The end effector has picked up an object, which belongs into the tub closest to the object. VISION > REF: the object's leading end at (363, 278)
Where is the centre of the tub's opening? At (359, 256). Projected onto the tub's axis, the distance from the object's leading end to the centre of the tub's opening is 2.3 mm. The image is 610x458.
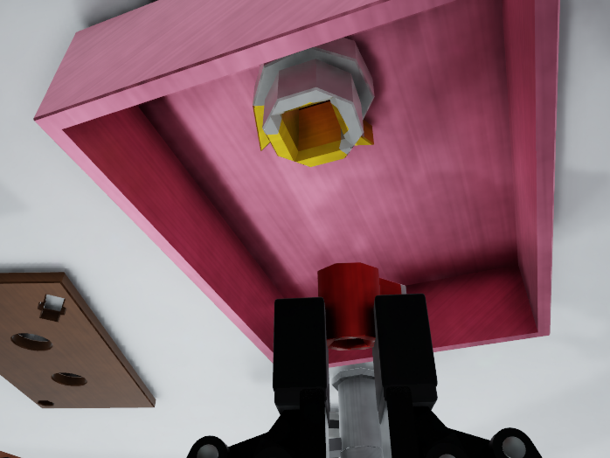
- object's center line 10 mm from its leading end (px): (367, 325)
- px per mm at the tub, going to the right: 4.9
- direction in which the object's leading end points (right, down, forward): [-0.02, -0.92, 0.39]
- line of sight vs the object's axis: 70°
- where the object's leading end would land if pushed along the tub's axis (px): (363, 268)
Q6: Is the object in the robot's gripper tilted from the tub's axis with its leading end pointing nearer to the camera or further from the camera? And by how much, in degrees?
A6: 14° nearer
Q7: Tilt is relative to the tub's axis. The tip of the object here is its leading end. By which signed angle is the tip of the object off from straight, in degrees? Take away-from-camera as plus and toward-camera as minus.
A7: -14°
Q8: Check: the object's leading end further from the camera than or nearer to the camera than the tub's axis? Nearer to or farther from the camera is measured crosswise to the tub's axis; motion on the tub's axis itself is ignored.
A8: further
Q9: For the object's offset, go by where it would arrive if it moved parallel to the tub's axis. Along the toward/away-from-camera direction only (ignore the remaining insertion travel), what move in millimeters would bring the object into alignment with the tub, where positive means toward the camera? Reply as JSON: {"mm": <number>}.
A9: {"mm": 4.6}
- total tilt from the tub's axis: 14°
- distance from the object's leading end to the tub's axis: 4.6 mm
